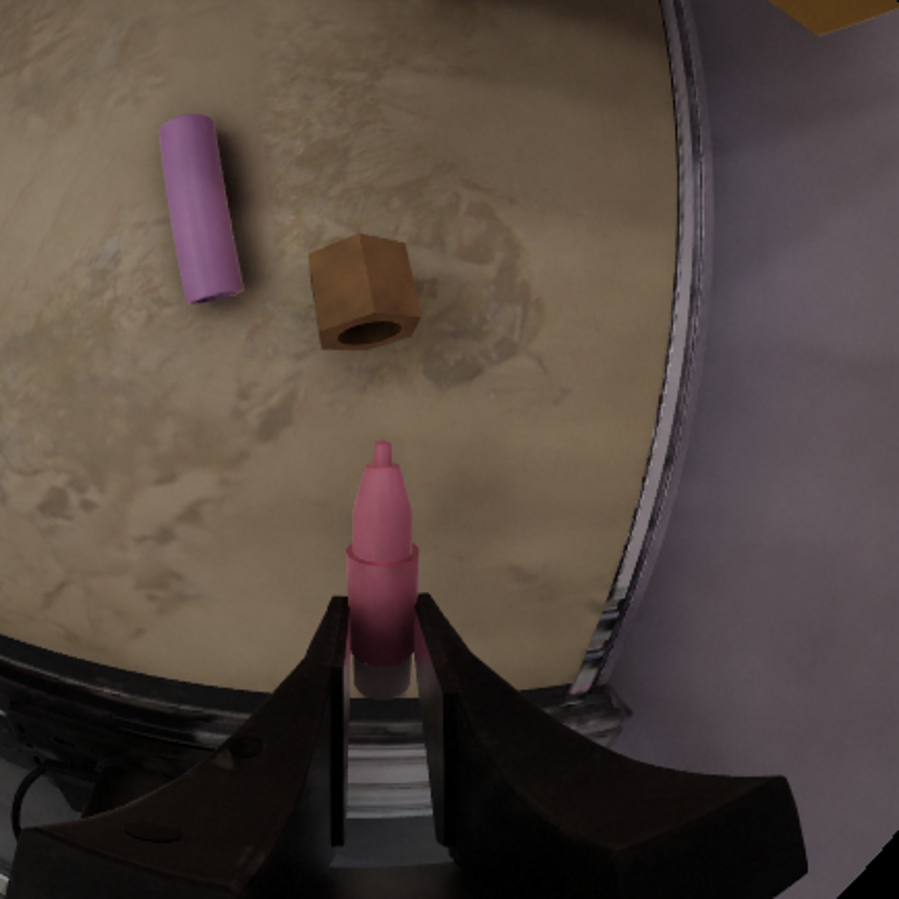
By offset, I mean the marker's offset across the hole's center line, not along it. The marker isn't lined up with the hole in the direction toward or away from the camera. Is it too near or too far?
Too far

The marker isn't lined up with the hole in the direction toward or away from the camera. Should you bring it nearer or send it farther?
Nearer

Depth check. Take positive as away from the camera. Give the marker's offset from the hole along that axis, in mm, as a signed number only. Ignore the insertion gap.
+2.6

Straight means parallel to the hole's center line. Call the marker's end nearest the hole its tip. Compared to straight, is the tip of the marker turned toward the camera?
Yes

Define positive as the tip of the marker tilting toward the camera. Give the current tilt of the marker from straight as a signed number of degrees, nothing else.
15

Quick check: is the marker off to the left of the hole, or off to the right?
It's off to the left.

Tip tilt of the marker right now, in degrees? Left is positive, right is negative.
-10°

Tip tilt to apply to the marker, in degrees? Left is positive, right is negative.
+10°

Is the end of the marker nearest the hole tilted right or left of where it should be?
right
